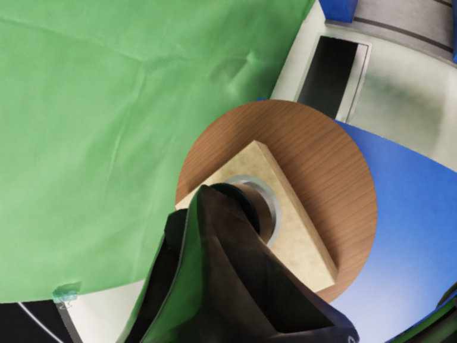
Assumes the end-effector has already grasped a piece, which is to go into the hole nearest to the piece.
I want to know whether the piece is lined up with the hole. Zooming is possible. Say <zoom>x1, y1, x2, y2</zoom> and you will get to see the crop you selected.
<zoom>140, 130, 340, 330</zoom>
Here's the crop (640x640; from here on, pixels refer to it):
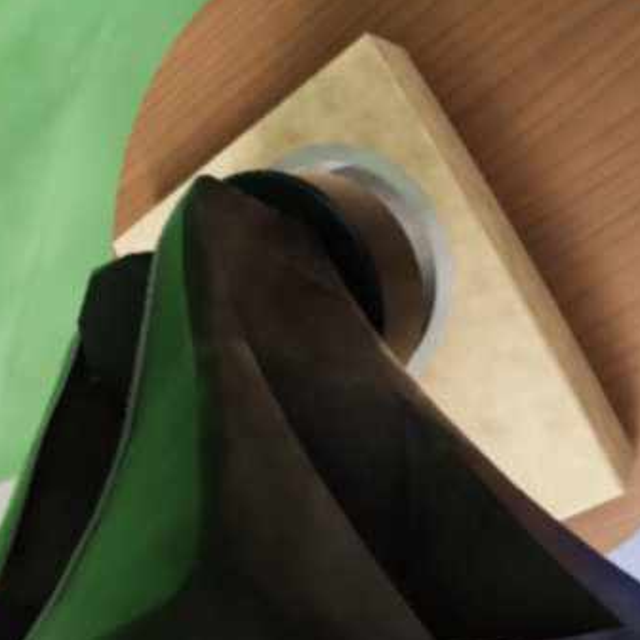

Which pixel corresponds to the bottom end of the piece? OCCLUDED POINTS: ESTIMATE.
[312, 294]

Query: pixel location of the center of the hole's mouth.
[327, 278]

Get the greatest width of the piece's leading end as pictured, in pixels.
243 px

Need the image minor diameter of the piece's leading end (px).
206 px

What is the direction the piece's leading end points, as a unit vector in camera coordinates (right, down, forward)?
[0.56, 0.06, 0.82]

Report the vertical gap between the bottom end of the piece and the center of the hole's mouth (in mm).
11.0 mm

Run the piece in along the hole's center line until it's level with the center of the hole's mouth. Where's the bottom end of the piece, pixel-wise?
[343, 287]

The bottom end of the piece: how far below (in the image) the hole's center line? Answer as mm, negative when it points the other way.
2.3

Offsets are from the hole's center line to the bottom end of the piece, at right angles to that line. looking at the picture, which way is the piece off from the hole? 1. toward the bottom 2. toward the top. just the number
1

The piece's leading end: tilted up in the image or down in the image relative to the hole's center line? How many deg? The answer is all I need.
Up, 1°

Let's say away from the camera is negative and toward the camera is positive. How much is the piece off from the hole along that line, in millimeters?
+3.0 mm

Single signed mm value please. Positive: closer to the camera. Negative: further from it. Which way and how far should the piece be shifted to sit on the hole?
-3.0

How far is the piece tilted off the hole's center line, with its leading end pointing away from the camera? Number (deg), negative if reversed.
0

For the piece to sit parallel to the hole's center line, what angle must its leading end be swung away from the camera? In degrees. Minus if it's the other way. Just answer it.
0
